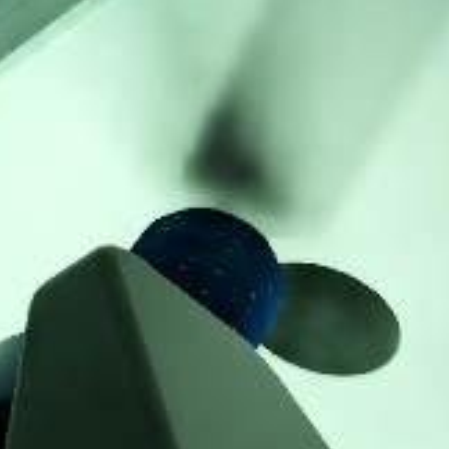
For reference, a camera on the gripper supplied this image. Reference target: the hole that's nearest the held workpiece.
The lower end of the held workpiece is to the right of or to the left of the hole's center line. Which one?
Left

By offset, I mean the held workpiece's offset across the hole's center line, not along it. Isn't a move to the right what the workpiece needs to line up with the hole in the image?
Yes

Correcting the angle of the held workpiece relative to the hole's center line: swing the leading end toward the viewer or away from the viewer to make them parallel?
Toward

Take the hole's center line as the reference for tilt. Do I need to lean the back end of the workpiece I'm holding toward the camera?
No.

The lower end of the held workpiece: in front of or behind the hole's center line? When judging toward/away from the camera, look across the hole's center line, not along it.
In front

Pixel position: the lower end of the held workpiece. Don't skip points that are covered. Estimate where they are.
(207, 277)

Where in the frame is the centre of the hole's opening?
(317, 321)

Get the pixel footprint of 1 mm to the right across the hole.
18.5

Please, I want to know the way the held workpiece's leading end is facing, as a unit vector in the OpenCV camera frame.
[0.30, -0.36, 0.88]

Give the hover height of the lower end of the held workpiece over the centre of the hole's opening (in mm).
4 mm

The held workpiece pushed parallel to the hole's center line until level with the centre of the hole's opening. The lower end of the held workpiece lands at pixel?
(227, 227)

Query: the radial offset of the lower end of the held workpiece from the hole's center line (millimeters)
8 mm
